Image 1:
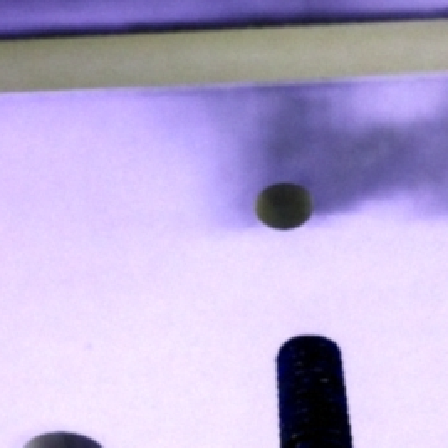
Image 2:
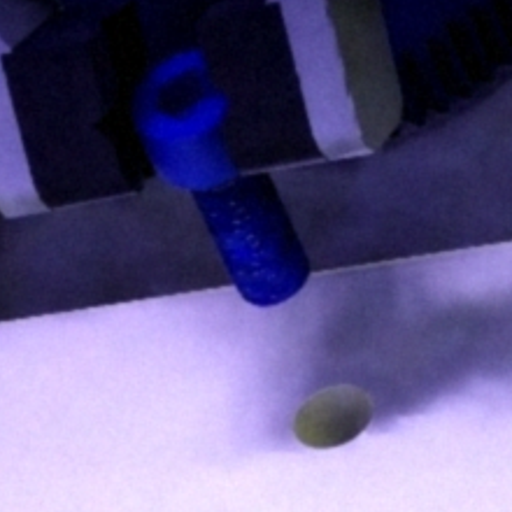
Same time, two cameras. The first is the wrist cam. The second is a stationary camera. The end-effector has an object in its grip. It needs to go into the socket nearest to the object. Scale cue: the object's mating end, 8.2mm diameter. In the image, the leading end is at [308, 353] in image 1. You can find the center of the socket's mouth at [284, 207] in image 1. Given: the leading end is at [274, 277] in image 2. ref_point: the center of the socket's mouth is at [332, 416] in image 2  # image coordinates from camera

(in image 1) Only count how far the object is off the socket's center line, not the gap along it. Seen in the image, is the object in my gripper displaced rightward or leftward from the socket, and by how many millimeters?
Rightward, 1.7 mm
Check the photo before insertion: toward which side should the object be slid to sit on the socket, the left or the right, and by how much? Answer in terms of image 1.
The left, 1.7 mm
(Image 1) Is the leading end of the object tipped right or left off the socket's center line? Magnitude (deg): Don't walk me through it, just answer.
Right, 1 deg
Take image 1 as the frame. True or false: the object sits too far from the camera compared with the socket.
True
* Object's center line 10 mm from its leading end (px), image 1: [313, 425]
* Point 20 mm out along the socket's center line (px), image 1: [291, 308]
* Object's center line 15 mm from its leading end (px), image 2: [227, 181]
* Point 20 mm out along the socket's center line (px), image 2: [275, 292]
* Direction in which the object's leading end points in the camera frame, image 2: [0.33, 0.63, 0.70]
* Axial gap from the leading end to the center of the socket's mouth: 24.9 mm
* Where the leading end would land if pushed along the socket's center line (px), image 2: [346, 432]
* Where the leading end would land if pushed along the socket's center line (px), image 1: [296, 220]
